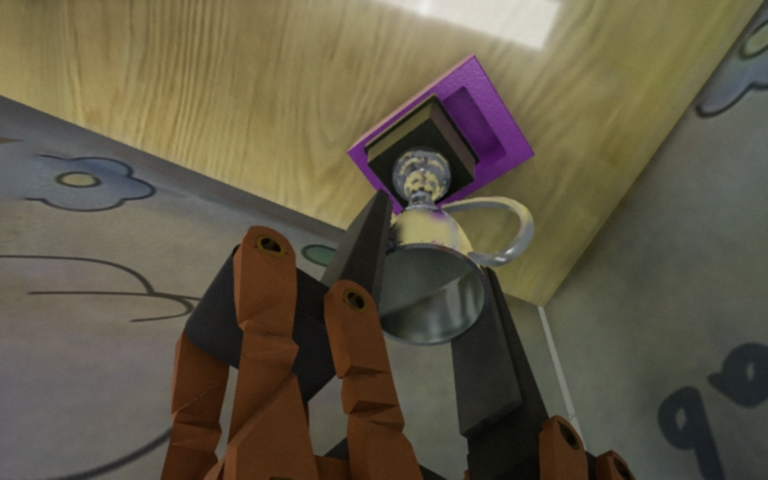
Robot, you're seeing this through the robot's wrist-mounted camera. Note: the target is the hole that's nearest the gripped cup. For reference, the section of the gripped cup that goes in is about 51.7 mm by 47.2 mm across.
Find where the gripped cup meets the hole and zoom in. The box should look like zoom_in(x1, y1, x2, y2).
zoom_in(200, 0, 550, 350)
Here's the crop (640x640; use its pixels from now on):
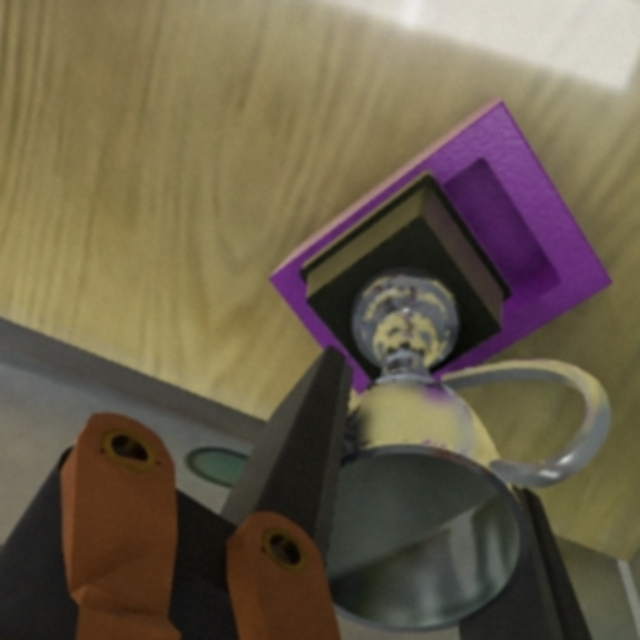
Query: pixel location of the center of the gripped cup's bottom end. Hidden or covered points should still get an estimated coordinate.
[405, 276]
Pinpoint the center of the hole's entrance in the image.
[454, 267]
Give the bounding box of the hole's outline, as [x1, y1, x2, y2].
[348, 154, 563, 365]
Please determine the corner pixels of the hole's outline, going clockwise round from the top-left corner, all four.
[348, 253], [483, 154], [563, 281], [429, 365]
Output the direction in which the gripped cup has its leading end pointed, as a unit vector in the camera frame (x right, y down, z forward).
[0.10, -0.52, 0.85]
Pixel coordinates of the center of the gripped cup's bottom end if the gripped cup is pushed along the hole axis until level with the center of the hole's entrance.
[411, 256]
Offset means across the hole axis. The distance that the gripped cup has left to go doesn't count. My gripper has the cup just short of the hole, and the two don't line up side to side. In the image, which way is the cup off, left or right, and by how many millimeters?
Left, 16 mm
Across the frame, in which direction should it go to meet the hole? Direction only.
right
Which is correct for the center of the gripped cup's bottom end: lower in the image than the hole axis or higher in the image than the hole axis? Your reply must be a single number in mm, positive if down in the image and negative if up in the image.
-3
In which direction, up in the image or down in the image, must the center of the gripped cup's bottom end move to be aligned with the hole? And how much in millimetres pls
Down, 3 mm
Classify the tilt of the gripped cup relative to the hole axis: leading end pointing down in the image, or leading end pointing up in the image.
Up
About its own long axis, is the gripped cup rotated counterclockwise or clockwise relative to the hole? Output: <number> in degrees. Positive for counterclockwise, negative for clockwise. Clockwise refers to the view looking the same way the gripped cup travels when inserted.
0
